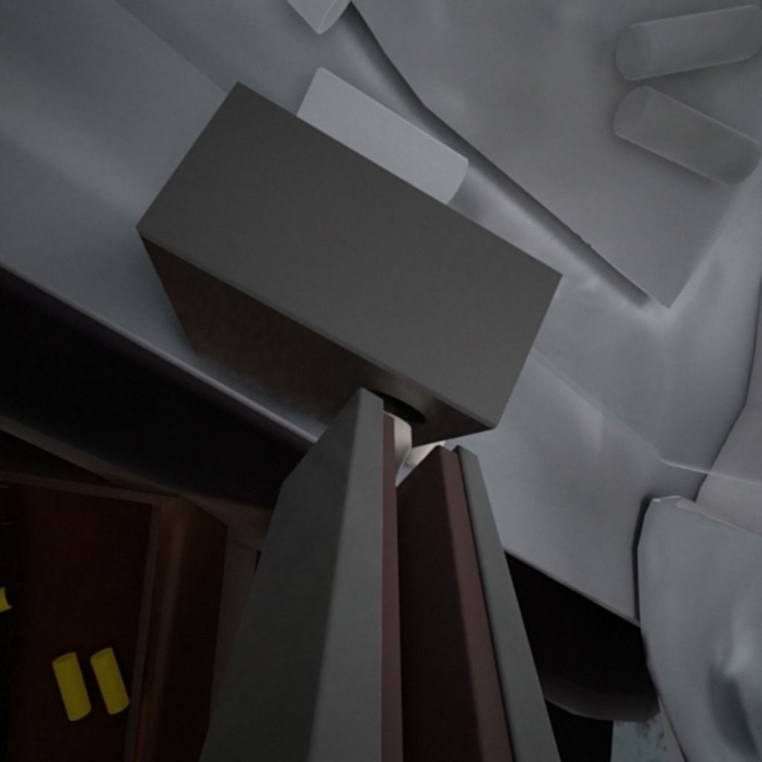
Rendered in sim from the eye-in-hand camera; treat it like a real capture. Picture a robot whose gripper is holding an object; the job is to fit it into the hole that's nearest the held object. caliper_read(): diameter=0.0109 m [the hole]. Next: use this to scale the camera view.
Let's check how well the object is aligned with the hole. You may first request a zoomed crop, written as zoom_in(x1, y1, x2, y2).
zoom_in(330, 340, 480, 490)
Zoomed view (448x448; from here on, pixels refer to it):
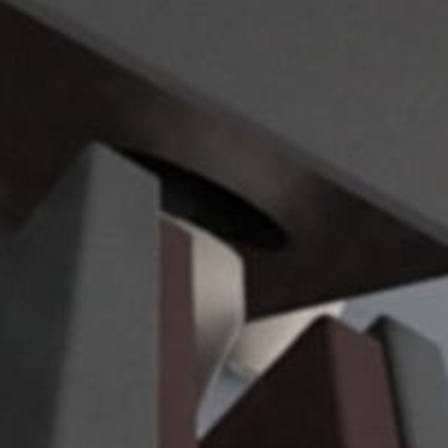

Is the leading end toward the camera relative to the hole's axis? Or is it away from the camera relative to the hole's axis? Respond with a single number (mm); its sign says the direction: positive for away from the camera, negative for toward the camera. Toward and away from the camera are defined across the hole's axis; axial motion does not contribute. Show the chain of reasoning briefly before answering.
Leading end at (185, 228), hole at (196, 200)
Gap along the axis ≈ 2.0 mm
Pushed straight in, it lands at (201, 194)
Its miss has a component of 8.3 px toward the camera
Scale that way ≈ 4.56 px/mm
Offset = 8.3 / 4.56 = 1.8 mm
Answer: -1.8

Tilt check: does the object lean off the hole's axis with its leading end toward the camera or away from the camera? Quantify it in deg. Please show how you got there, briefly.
If it were straight, the object would be seen about 78° from end-on
It's seen about 77° from end-on
Its back end leans 78 - 77 = 1° toward the camera, so its leading end points away from the camera
Answer: away, 1 degree

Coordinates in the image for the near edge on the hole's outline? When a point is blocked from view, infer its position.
(207, 177)

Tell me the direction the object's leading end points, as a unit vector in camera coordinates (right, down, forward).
[0.43, -0.86, 0.27]

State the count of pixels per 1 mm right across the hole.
19.2
